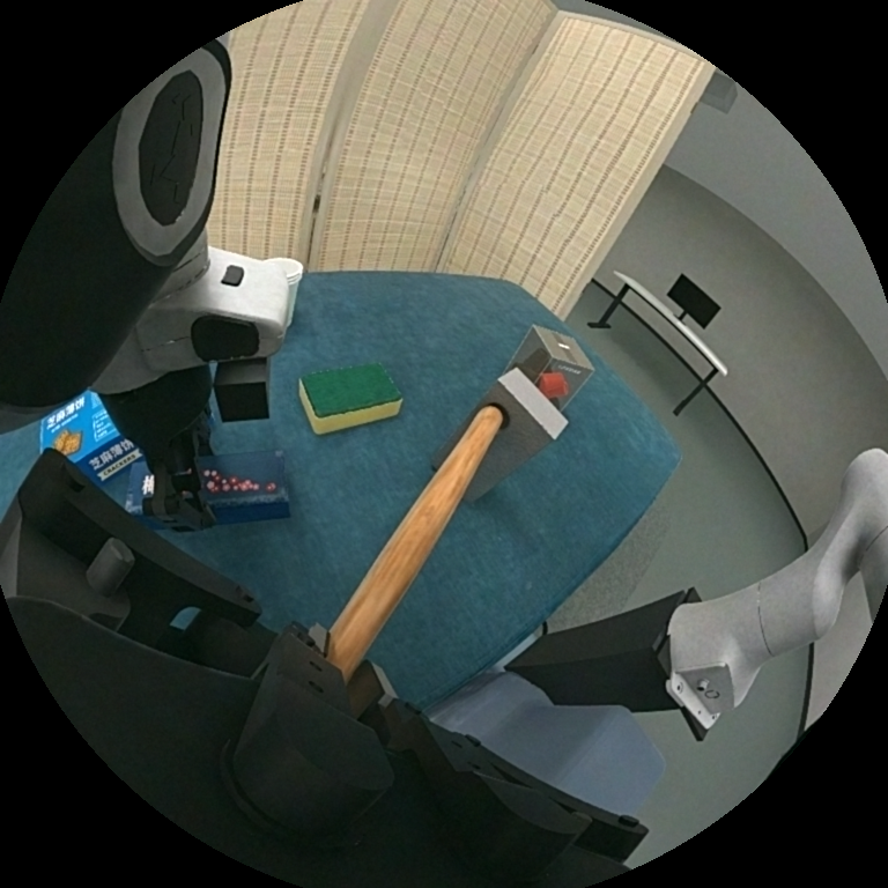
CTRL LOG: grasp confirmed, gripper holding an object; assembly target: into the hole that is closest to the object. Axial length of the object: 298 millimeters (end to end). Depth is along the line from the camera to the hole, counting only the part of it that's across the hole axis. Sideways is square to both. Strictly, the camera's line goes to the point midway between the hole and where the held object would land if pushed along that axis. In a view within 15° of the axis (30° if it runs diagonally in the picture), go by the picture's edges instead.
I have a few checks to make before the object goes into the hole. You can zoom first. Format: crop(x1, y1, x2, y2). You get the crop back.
crop(390, 340, 550, 500)
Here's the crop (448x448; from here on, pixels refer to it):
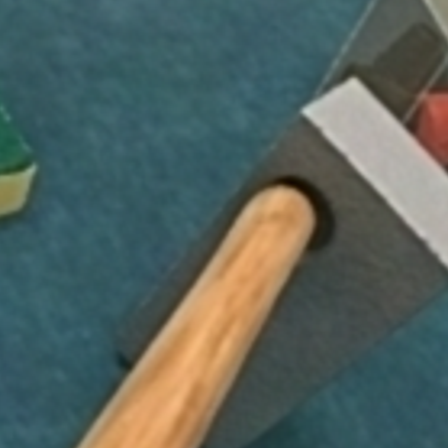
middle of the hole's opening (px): [291, 221]
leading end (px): [277, 221]
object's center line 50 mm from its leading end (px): [229, 301]
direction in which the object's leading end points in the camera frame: [0.37, -0.48, 0.80]
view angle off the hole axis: 40°
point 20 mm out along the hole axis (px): [256, 248]
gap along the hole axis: 4.2 mm
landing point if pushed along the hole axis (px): [284, 216]
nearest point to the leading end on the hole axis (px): [284, 227]

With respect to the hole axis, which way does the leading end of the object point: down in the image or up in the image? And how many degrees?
up, 10°

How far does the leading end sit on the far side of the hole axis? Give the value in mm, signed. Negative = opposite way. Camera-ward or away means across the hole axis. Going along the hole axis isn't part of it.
+0.9

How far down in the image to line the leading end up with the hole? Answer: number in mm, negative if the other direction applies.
+2.5

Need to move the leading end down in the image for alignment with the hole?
yes

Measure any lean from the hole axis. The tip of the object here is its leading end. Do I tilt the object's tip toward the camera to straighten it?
Yes.
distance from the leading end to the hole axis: 2.7 mm
